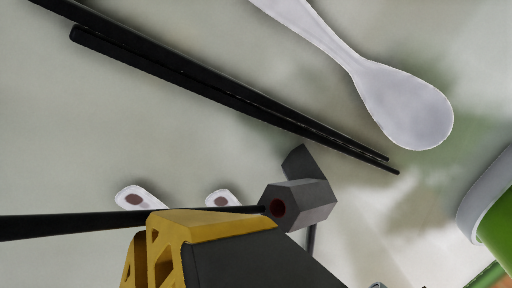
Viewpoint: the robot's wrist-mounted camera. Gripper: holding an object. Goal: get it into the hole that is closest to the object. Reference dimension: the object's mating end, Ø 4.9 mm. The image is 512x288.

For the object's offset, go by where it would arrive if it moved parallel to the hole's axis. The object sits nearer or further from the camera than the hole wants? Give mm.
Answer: Further, 8.1 mm.

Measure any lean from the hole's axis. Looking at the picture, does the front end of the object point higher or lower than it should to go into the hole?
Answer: lower

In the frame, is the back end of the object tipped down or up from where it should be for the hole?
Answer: up

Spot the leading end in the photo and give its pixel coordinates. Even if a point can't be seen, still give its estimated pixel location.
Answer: (263, 208)

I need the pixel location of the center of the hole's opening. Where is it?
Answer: (277, 208)

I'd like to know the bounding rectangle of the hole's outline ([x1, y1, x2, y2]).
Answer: [270, 199, 285, 217]

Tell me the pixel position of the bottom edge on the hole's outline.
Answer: (279, 217)

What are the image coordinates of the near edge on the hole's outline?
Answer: (285, 206)

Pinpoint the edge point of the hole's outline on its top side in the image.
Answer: (275, 199)

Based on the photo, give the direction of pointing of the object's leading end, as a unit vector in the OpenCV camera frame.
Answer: [0.62, 0.10, 0.78]

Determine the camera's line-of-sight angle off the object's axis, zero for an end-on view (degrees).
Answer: 37.2

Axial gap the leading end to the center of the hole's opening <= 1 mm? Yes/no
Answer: yes

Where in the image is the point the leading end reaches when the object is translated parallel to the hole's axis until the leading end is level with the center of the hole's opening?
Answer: (264, 208)

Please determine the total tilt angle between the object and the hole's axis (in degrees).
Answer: 5.4
